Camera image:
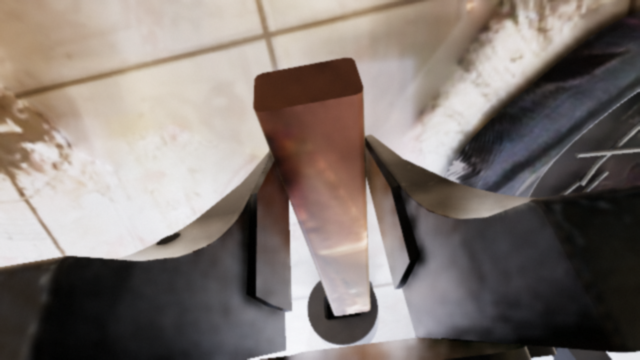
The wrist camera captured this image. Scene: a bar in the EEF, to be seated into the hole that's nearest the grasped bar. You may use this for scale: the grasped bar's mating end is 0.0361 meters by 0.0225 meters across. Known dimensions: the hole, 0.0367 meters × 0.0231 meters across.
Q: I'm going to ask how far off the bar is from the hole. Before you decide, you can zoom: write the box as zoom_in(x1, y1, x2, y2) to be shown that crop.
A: zoom_in(300, 240, 420, 360)
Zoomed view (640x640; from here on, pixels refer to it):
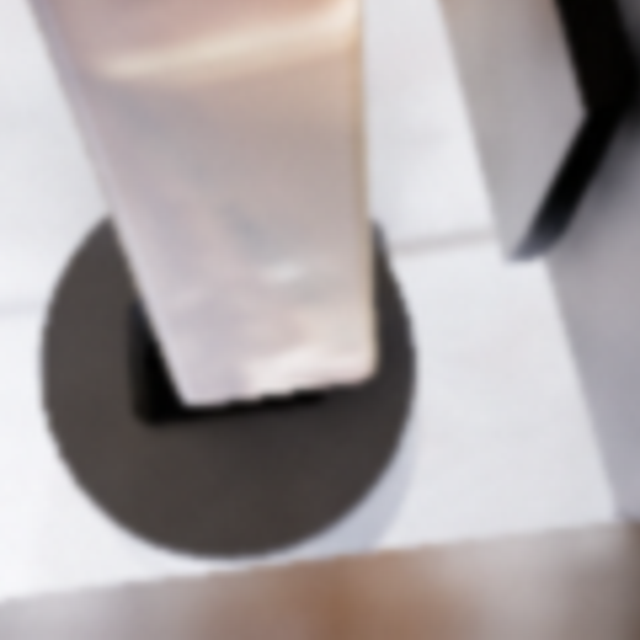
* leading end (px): [268, 329]
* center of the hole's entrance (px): [223, 351]
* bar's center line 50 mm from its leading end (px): [249, 236]
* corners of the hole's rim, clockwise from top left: [123, 302], [310, 277], [329, 403], [133, 428]
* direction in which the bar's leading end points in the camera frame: [0.14, 0.60, 0.79]
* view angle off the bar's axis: 16°
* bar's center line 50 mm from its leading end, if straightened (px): [241, 232]
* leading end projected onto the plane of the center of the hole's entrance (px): [275, 352]
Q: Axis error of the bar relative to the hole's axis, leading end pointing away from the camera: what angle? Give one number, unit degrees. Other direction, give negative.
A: 1
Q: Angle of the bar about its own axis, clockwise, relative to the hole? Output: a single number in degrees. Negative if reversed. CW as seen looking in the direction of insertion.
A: -2
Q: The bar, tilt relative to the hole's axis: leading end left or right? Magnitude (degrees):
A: left, 1°
